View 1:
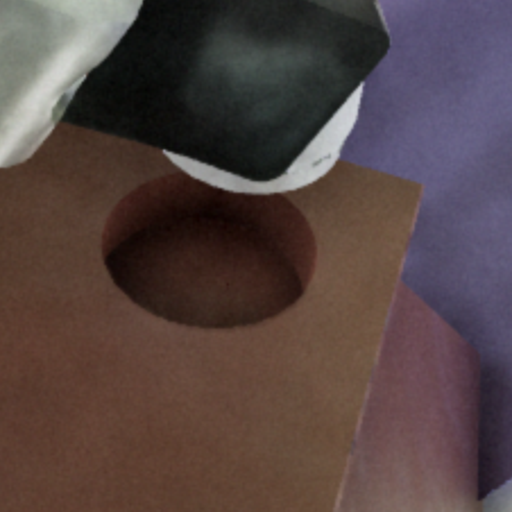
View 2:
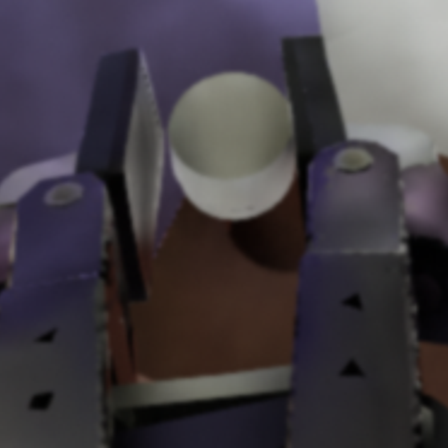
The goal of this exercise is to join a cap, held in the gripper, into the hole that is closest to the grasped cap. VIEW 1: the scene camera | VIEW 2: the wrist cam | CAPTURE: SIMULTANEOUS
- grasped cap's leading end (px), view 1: (250, 128)
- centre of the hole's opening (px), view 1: (212, 244)
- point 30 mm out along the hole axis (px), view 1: (257, 37)
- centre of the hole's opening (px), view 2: (289, 211)
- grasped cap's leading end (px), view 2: (237, 166)
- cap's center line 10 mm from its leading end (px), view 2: (232, 134)
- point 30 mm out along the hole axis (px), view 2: (279, 113)
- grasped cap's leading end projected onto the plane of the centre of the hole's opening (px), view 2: (241, 195)
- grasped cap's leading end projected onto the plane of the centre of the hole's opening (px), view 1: (236, 188)

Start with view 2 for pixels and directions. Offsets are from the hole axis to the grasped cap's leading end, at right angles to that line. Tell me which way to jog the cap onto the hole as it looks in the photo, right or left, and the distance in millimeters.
Right, 8.2 millimeters

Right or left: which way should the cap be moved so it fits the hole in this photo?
right

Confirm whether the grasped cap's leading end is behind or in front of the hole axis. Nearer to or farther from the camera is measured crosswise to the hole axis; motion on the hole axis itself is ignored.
behind

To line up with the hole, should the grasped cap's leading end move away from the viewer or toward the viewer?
toward
